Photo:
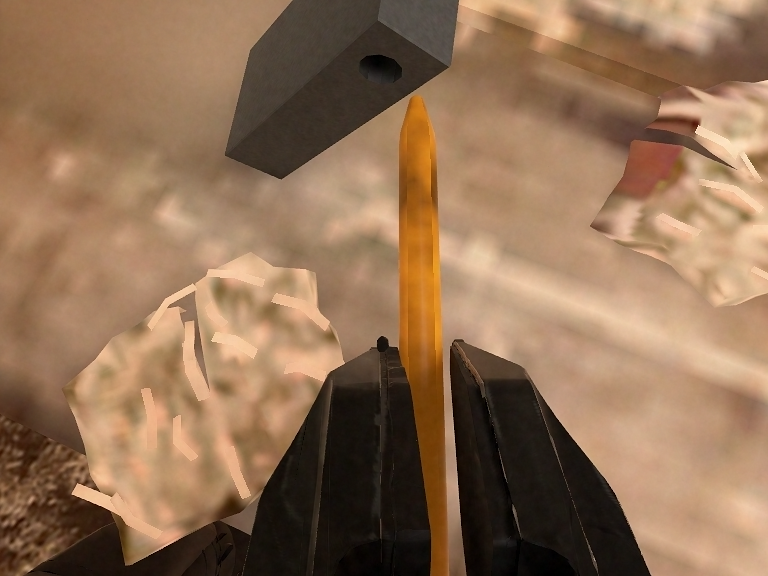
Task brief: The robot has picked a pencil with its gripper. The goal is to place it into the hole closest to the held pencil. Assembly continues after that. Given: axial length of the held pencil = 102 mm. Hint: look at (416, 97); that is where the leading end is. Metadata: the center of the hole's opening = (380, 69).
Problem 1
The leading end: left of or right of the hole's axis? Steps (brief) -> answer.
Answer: Leading end at (416, 97), hole at (380, 69)
Gap along the axis ≈ 7.4 mm
Pushed straight in, it lands at (420, 68)
Its miss has a component of 39.6 px right
Scale that way ≈ 4.55 px/mm
Offset = 39.6 / 4.55 = 8.7 mm
Answer: right

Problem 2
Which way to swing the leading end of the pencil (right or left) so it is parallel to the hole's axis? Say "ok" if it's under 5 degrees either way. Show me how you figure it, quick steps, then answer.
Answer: Leading end at (416, 97)
50 mm back along its center line: (420, 321)
If it were straight, that would be at (384, 322)
The difference has a component of 34.1 px right
At about 5.33 px/mm, that's 34.1 / 5.33 = 6.4 mm
Its back end leans asin(6.4 / 50) = 7° that way, so its leading end points left
Answer: right

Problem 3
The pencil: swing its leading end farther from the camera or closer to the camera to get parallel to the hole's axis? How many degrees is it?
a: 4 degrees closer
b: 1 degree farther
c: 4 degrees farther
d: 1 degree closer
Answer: a

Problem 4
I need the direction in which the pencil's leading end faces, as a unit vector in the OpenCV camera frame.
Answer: [0.01, -0.94, 0.34]
